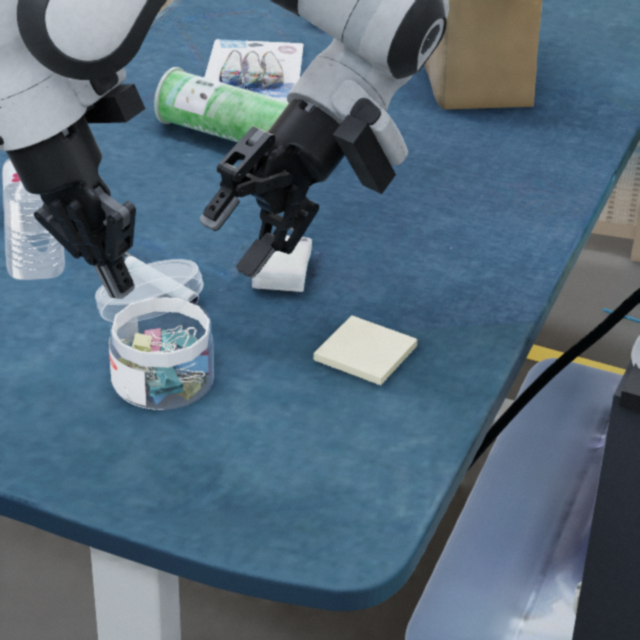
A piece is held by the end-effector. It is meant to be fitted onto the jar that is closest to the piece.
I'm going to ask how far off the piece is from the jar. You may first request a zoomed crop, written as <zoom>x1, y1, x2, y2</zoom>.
<zoom>50, 220, 240, 410</zoom>
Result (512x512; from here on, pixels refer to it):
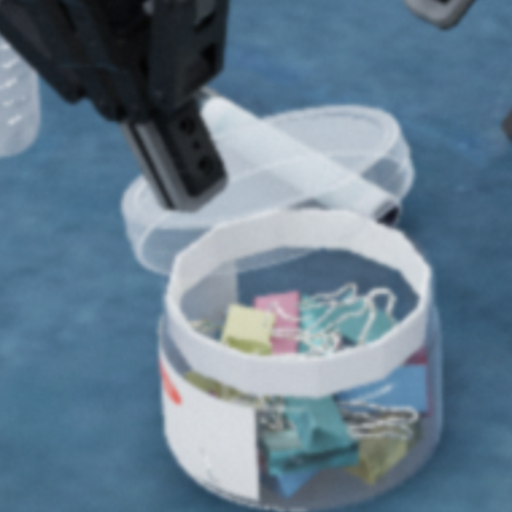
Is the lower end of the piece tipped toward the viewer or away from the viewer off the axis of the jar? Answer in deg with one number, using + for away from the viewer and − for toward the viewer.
-15
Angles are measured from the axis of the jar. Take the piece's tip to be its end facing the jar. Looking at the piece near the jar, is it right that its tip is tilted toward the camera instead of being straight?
Yes
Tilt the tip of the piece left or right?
Left
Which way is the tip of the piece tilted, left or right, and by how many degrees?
Right, 14 degrees
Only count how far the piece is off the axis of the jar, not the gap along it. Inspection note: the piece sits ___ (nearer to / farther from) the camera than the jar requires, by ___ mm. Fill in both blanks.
Farther from, 9.4 mm
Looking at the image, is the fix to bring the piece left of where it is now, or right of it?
The fix is to bring it right.
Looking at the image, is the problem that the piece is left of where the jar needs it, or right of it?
It's left of it.
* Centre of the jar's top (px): [298, 282]
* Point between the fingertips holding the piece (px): [189, 180]
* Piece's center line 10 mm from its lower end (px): [266, 187]
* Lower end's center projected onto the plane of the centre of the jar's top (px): [277, 267]
